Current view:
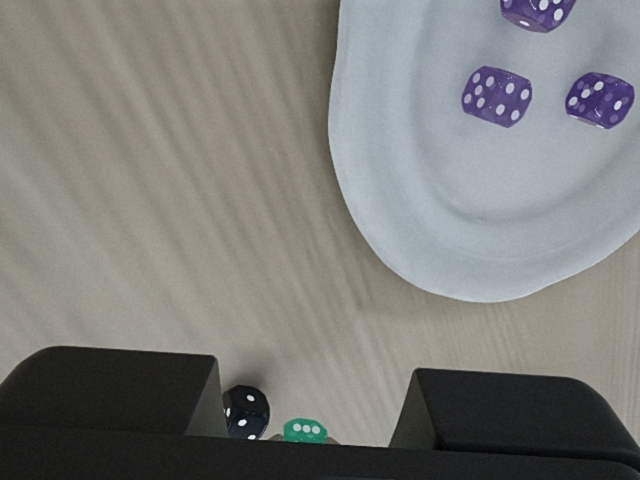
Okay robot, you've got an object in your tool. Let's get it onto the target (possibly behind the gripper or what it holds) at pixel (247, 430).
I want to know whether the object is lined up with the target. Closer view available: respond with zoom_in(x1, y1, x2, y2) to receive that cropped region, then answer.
zoom_in(150, 230, 400, 480)
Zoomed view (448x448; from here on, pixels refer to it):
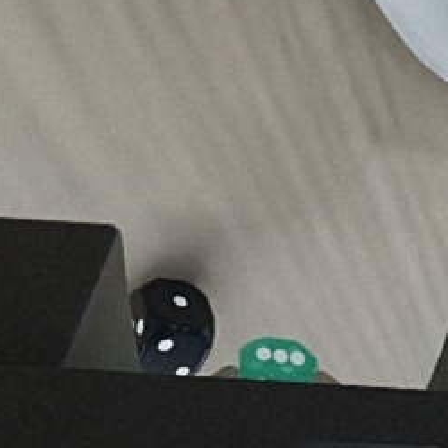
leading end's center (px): [275, 357]
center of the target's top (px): [174, 359]
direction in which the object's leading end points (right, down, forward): [0.03, -0.59, 0.81]
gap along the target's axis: 4 mm
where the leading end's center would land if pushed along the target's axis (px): [267, 339]

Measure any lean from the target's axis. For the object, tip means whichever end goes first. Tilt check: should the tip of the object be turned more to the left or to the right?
left

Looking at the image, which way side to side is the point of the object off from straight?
Right

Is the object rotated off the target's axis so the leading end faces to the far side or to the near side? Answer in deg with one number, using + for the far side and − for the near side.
-4

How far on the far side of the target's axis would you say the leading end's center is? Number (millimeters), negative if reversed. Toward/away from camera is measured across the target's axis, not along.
5

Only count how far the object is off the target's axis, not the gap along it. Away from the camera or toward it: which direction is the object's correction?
Toward the camera.
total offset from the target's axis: 18 mm
